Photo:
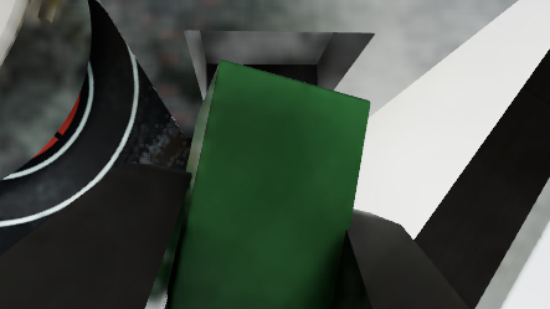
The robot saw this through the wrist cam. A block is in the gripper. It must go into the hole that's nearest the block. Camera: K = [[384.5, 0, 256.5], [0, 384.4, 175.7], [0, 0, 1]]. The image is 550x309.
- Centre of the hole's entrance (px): x=269, y=81
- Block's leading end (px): x=267, y=108
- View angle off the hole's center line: 70°
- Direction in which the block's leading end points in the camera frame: [0.19, -0.98, 0.10]
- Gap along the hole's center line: 5.5 mm
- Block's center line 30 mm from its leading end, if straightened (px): x=269, y=256
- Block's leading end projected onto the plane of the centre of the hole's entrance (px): x=267, y=82
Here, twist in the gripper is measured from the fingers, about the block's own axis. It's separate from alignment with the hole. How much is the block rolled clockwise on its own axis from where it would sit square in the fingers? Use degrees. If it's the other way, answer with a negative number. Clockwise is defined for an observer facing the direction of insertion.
7
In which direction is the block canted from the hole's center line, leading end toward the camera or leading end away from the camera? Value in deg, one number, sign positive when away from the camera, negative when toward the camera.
0
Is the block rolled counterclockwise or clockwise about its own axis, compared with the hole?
Clockwise
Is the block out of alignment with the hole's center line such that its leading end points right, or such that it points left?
Right
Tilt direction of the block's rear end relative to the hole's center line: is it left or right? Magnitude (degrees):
Left, 12°
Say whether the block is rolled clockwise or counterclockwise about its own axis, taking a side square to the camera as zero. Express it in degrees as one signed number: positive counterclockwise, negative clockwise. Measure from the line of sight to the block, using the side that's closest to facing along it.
-12
